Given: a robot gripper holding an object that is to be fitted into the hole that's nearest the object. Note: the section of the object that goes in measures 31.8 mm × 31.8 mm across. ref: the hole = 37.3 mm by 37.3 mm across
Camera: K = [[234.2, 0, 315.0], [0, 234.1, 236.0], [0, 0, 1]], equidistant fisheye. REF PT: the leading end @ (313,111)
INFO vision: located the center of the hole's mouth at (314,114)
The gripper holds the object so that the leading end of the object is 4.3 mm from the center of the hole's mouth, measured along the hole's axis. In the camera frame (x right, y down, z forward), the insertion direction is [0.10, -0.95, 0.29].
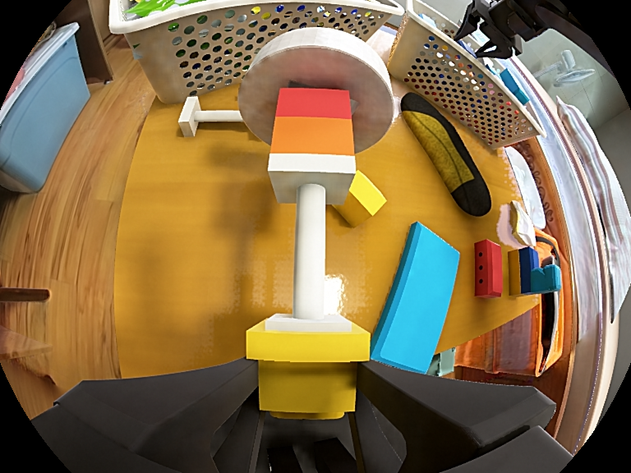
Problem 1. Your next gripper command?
Tilt the object's tail end 5° left and 3° to the near side, pivoting on its leading end. Turn it 16° clockwise, as seen from its tail end. Shift the object 6.5 mm to the far side. Then slide it straight in.
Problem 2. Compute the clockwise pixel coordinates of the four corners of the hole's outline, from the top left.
(289,79), (360,102), (333,142), (275,127)
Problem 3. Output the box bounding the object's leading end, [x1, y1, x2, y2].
[280, 88, 348, 131]
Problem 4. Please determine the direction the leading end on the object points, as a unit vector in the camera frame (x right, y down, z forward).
[0.02, -0.97, 0.24]
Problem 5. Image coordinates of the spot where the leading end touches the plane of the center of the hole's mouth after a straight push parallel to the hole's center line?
(314,105)
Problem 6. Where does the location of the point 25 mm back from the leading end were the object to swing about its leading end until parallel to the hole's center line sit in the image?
(307,147)
